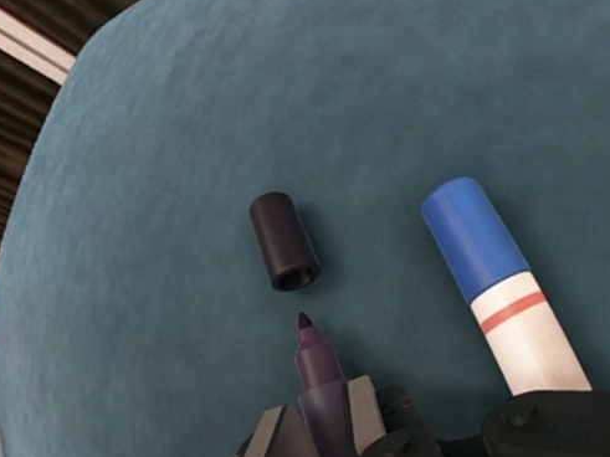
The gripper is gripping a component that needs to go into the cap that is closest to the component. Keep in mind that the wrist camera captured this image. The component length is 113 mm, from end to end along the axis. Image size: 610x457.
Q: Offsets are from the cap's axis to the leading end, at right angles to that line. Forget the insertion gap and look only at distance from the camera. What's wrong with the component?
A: Too close to the camera.

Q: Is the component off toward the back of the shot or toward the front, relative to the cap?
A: Toward the front

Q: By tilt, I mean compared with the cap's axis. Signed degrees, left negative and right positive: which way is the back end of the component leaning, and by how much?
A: -3°

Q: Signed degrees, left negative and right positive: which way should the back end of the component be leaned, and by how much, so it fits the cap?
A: +3°

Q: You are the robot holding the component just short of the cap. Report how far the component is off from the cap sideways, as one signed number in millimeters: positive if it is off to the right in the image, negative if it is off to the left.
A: -2.5 mm

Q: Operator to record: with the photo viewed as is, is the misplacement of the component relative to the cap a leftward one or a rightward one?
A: Leftward

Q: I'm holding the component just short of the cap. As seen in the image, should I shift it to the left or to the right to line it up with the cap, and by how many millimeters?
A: To the right, 2.5 mm

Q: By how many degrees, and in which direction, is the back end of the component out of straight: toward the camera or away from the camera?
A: 2°, toward the camera

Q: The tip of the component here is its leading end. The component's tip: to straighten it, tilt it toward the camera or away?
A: Toward, by 2°.
